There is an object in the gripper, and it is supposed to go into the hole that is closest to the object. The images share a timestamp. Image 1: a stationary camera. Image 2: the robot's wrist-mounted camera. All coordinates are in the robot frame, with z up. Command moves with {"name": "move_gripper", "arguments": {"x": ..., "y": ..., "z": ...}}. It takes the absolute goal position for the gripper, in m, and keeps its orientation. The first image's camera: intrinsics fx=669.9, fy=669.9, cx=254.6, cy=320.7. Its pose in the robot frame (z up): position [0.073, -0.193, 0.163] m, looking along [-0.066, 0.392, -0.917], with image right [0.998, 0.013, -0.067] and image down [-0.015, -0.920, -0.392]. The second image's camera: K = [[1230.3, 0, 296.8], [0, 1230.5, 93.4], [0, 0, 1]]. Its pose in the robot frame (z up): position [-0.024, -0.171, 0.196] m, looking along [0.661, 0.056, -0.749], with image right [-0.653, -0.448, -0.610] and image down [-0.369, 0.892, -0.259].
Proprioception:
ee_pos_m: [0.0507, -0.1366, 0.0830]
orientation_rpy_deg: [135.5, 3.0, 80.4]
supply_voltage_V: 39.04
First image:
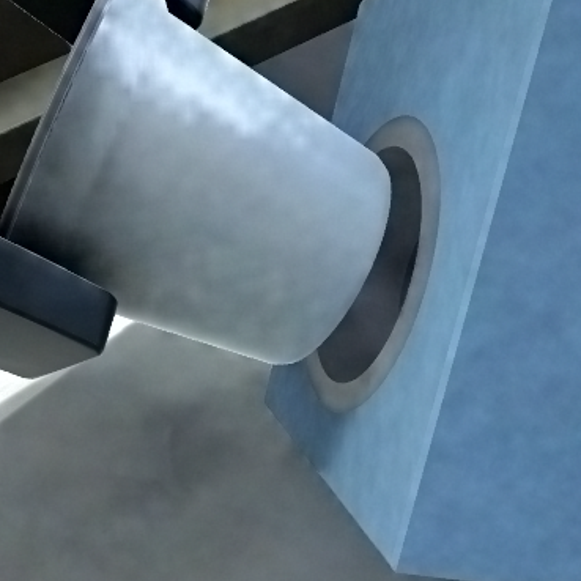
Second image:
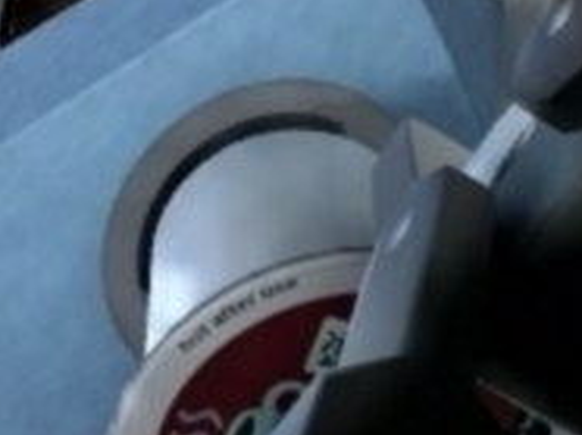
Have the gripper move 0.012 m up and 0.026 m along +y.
{"name": "move_gripper", "arguments": {"x": 0.0507, "y": -0.1106, "z": 0.0950}}

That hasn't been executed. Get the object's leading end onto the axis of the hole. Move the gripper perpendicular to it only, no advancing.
{"name": "move_gripper", "arguments": {"x": 0.0501, "y": -0.1342, "z": 0.0808}}
